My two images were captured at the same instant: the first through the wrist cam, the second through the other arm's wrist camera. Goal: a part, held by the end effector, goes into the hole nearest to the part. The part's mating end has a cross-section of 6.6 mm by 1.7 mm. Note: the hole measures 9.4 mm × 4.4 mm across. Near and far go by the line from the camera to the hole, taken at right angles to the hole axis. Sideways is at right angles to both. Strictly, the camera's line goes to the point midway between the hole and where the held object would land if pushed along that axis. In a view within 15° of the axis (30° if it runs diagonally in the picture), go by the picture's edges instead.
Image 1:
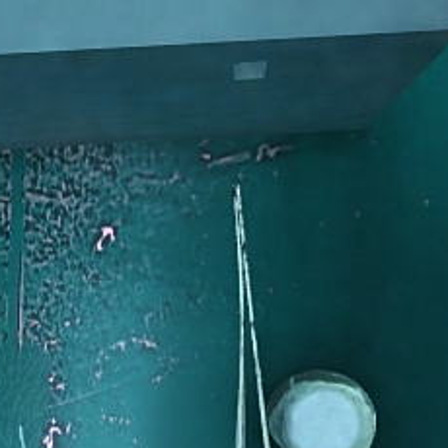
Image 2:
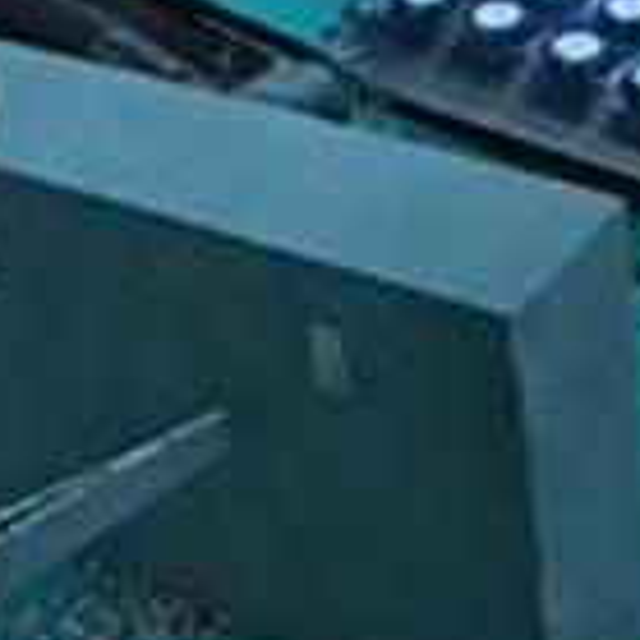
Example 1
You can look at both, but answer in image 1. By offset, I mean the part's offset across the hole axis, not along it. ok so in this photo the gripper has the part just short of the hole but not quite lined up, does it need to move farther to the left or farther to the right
farther to the right

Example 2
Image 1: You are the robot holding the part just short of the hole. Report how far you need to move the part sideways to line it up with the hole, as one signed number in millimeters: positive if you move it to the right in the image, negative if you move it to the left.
+3.4 mm

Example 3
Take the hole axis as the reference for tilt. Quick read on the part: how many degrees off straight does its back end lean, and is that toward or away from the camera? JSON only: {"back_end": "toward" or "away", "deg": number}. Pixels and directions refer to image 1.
{"back_end": "toward", "deg": 15}

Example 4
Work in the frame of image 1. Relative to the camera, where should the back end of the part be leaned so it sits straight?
Away from the camera
